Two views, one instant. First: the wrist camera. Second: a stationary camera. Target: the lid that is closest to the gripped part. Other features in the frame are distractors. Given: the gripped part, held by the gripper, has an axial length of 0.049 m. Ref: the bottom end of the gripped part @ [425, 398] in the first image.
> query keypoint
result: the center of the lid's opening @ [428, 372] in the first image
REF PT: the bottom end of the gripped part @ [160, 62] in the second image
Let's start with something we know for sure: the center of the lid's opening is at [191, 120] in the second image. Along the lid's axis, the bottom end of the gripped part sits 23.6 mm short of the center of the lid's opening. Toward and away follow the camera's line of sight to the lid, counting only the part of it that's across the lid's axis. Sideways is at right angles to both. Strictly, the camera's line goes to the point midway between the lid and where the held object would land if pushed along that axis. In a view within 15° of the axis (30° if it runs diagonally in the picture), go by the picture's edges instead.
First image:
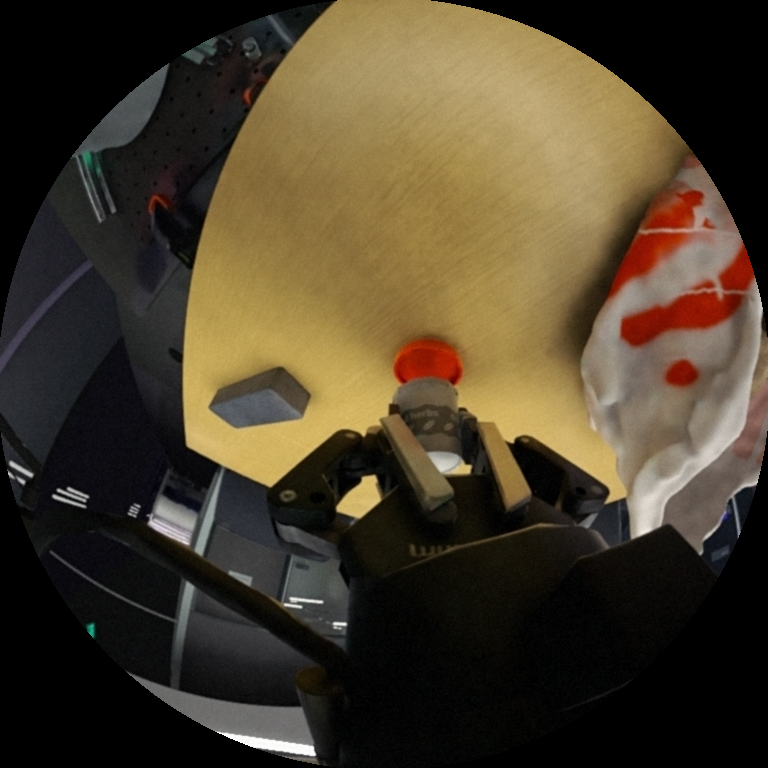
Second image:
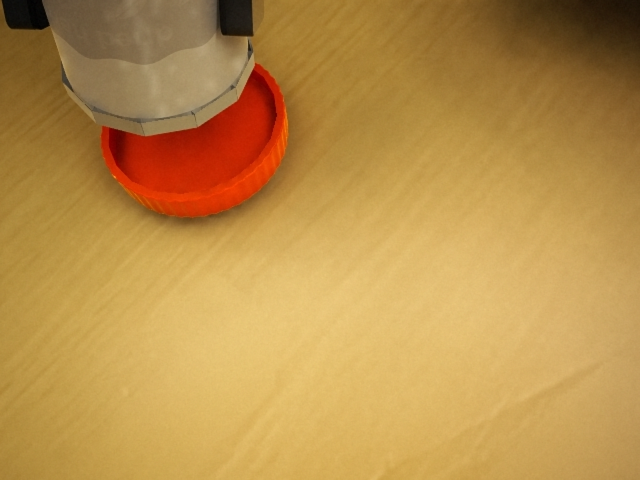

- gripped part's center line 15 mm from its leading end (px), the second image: [147, 12]
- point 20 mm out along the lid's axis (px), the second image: [168, 70]
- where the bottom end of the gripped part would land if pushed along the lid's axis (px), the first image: [426, 373]
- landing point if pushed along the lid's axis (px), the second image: [188, 122]
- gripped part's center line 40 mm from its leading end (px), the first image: [430, 451]
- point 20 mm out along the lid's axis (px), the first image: [426, 394]
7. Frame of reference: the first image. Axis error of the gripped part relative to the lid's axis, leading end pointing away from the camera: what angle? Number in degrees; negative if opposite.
1
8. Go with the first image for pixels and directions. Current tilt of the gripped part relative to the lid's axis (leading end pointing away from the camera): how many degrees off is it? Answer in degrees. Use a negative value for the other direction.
1
